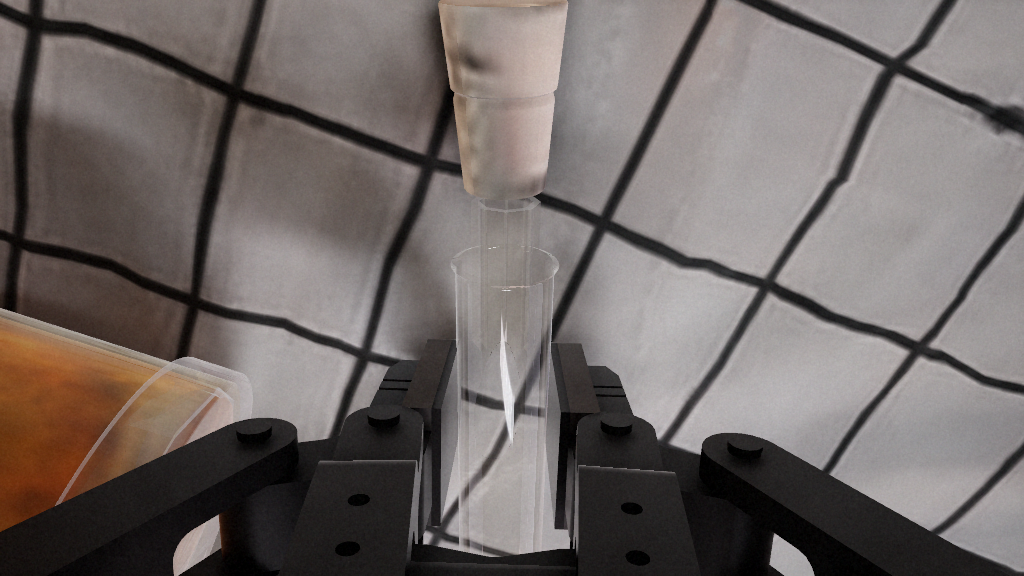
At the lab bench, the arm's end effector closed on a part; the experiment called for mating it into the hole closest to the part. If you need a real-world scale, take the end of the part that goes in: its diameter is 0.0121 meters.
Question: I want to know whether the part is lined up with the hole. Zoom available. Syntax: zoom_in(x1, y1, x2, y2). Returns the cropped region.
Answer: zoom_in(380, 70, 660, 350)
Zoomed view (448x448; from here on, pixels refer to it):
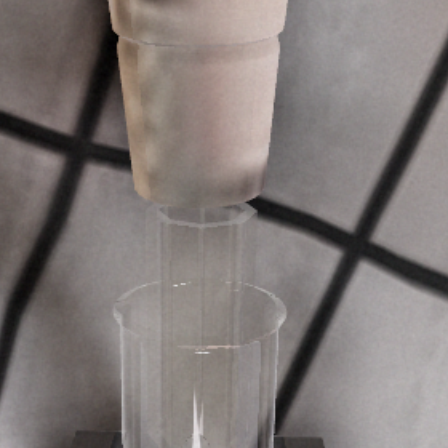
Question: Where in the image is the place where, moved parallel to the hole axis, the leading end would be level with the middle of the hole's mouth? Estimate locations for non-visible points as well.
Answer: (201, 184)
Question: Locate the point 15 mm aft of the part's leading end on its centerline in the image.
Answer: (199, 328)
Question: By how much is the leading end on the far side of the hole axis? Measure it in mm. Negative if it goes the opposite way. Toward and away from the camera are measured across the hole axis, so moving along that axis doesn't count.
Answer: 1.6
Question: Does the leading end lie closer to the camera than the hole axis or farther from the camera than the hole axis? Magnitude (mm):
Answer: 1.6 mm farther
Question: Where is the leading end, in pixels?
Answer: (201, 210)
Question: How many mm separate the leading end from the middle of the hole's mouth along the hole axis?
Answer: 3.2 mm
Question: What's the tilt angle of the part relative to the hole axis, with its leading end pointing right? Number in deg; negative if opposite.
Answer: 1
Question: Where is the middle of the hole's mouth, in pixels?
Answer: (199, 188)
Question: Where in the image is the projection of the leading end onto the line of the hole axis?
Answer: (199, 214)
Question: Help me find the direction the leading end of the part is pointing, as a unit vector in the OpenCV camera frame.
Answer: [0.02, -0.91, -0.42]
